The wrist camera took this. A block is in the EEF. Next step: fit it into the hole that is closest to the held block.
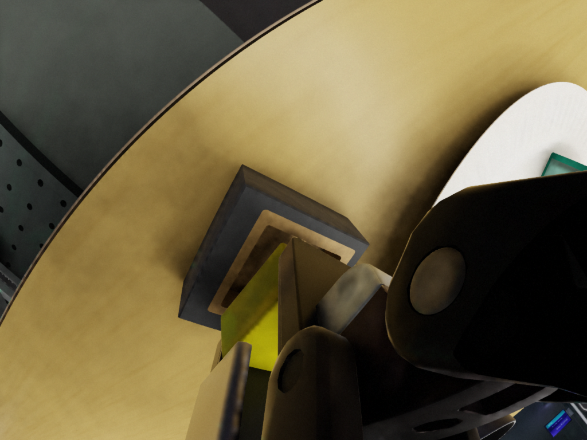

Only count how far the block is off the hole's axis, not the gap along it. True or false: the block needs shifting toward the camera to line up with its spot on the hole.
True
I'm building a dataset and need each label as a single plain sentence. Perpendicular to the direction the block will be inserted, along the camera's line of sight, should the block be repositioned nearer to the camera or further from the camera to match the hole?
It should be repositioned nearer to the camera.
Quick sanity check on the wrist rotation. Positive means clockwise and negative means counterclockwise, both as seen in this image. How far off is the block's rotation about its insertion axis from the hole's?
7.2°
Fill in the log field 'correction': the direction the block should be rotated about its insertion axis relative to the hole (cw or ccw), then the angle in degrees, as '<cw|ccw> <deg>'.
ccw 7.2
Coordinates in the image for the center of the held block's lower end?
(284, 298)
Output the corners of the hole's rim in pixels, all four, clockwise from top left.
(267, 224), (342, 257), (290, 326), (219, 305)
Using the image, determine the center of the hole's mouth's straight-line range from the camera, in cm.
9.2 cm
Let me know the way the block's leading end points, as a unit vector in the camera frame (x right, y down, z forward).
[-0.20, -0.43, 0.88]
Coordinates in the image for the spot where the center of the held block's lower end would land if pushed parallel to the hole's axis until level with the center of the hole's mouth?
(281, 287)
